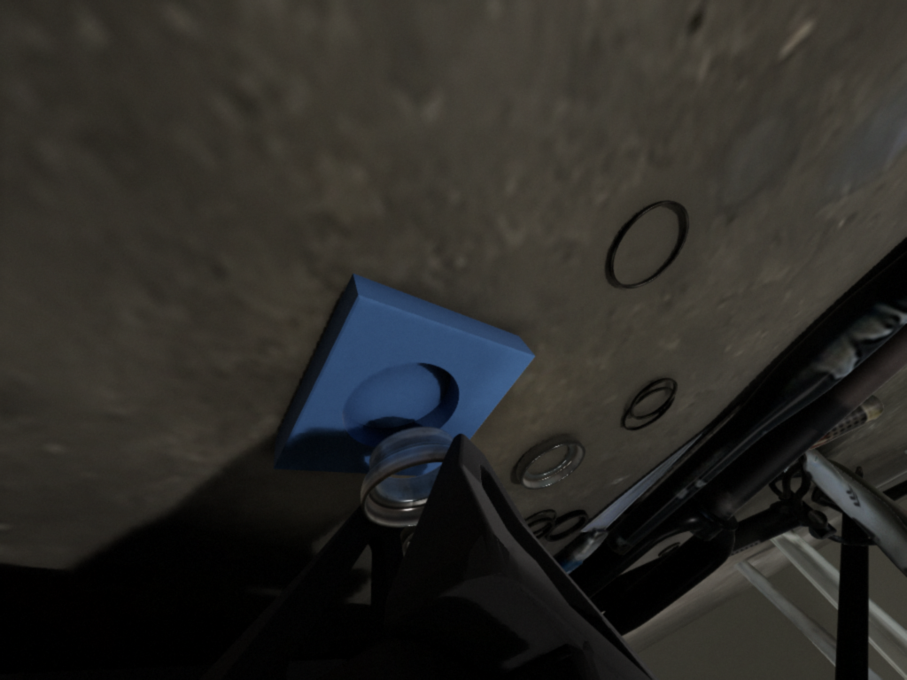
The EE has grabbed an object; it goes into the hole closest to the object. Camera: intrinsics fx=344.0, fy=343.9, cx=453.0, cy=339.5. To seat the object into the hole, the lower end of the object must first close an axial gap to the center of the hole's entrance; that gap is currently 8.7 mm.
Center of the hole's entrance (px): [403, 408]
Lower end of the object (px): [413, 454]
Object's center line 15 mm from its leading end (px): [420, 490]
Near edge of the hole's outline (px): [391, 366]
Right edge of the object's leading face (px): [454, 442]
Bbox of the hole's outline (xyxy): [342, 362, 459, 447]
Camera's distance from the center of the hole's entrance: 13.4 cm
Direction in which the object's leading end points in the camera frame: [-0.26, -0.59, 0.76]
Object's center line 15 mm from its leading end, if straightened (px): [423, 489]
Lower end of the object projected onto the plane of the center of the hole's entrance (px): [408, 437]
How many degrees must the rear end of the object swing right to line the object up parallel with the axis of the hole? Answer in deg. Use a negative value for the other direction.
3.8
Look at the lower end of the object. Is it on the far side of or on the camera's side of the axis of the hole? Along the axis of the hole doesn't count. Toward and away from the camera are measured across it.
Far side
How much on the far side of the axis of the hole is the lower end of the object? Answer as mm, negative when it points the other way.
17.6
